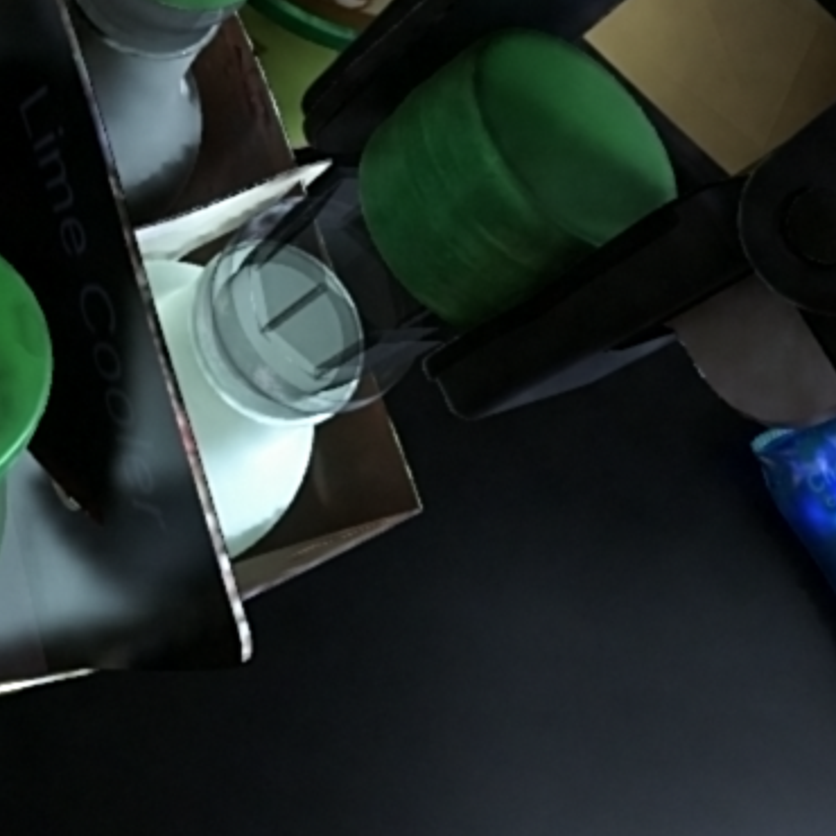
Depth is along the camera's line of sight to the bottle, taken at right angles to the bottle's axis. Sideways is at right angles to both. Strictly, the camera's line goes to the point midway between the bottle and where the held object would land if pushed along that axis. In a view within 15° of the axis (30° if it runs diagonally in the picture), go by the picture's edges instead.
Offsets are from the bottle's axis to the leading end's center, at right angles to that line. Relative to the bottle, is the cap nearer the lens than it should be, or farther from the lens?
Farther

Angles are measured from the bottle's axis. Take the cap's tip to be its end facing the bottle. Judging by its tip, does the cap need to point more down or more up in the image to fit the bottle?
up

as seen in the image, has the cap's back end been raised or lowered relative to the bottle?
it's been raised.

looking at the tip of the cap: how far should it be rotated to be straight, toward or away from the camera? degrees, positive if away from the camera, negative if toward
+9°

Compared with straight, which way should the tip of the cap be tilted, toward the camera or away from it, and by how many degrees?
Away from the camera, 9°
